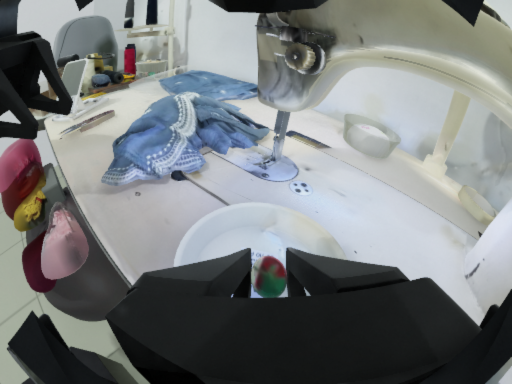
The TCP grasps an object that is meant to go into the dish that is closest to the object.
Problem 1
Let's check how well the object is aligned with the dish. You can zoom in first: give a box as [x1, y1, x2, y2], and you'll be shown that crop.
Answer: [140, 74, 450, 384]
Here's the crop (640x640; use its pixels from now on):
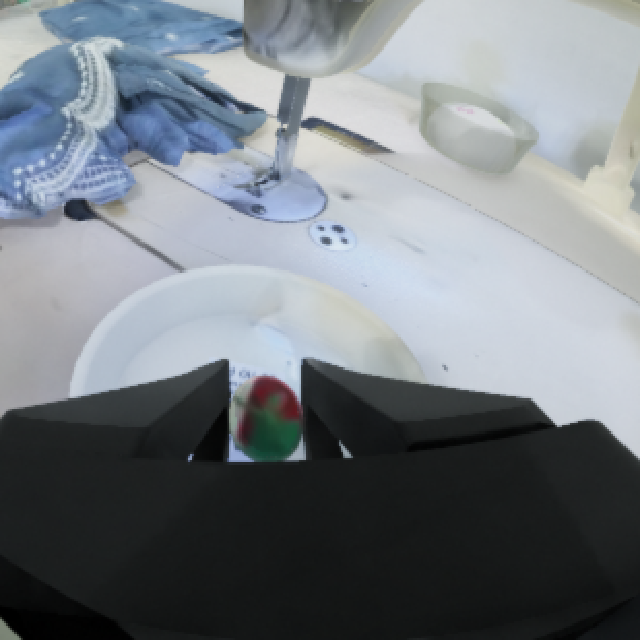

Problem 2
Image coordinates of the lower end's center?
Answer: (266,424)

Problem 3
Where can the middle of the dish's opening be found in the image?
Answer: (265,392)

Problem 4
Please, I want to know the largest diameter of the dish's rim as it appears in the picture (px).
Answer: 351 px

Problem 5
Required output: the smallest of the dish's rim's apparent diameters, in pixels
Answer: 293 px

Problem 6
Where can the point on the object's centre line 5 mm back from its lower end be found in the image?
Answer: (265,417)

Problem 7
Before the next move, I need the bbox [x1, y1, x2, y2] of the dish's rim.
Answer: [83, 271, 429, 568]

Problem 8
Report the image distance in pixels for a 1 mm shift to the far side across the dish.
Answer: 2.8

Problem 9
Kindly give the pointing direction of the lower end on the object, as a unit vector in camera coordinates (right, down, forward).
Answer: [0.05, 0.70, 0.72]

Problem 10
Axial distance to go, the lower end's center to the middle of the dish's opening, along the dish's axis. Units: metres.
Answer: 0.0032 m

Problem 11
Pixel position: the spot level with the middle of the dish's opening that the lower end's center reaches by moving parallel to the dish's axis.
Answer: (263,429)

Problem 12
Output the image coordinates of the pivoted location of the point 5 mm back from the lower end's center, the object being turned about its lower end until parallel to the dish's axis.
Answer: (269,414)

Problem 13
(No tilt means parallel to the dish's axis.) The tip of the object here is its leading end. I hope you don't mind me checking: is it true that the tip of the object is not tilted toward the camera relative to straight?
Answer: Yes

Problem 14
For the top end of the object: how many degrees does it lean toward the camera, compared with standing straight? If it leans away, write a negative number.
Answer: +11°

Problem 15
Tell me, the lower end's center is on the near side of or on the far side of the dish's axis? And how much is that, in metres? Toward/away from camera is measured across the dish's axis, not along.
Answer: Near side, 0.0121 m

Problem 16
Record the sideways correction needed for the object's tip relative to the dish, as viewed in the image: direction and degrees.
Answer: Left, 8°

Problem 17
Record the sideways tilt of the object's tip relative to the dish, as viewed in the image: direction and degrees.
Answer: Right, 8°
